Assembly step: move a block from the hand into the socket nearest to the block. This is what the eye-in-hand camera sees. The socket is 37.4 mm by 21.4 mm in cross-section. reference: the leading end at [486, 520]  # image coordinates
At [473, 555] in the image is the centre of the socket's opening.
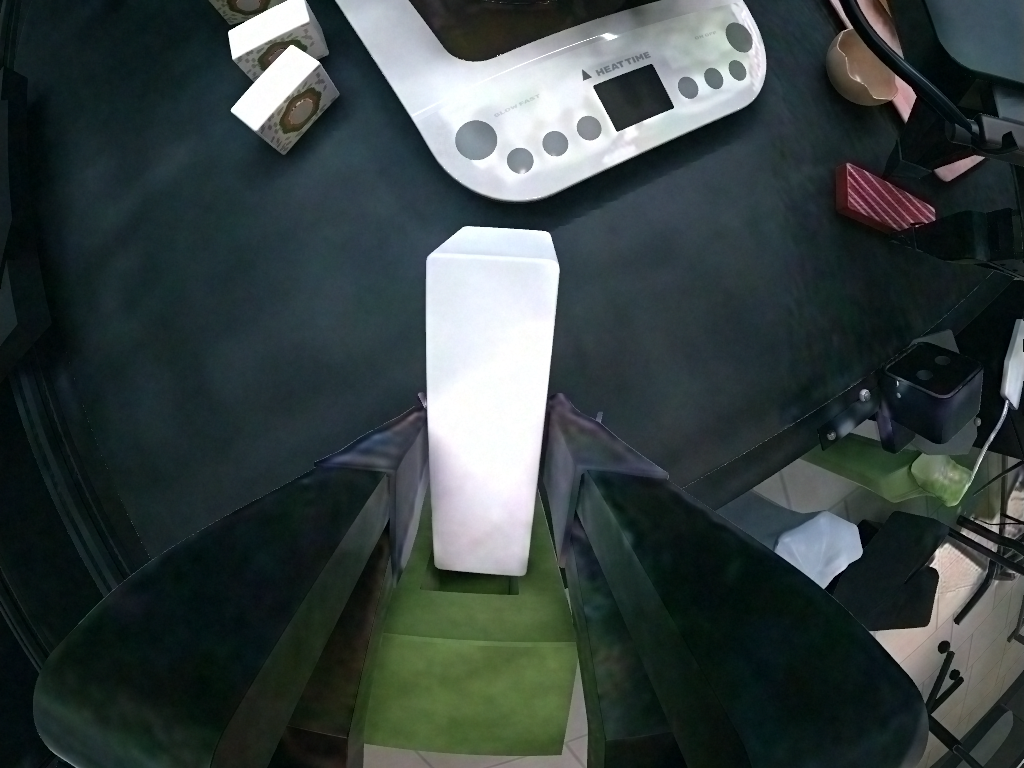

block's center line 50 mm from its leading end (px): [495, 330]
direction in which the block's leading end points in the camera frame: [-0.06, 0.90, 0.43]
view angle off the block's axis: 47 degrees
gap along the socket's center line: 8.4 mm
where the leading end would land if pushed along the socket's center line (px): [485, 549]
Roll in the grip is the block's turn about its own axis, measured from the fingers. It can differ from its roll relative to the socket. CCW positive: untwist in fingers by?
+4°
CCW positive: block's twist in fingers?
-4°
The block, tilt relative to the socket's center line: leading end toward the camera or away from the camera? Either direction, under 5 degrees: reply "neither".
away
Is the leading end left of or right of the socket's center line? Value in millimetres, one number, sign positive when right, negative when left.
+3.1
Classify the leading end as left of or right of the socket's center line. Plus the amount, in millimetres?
right, 3.1 mm
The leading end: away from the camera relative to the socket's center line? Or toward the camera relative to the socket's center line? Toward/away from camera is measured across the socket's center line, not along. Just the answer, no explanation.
away
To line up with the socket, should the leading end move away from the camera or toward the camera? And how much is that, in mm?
toward, 3.4 mm
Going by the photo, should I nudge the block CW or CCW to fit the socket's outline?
Nudge it 3° CCW.
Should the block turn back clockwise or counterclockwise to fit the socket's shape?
counterclockwise
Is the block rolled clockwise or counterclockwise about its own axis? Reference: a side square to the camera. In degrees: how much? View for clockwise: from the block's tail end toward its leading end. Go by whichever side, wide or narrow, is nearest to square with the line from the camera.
clockwise, 3 degrees
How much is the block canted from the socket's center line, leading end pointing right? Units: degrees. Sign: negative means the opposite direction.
0
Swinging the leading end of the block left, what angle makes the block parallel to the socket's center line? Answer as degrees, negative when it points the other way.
0
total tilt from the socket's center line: 20 degrees
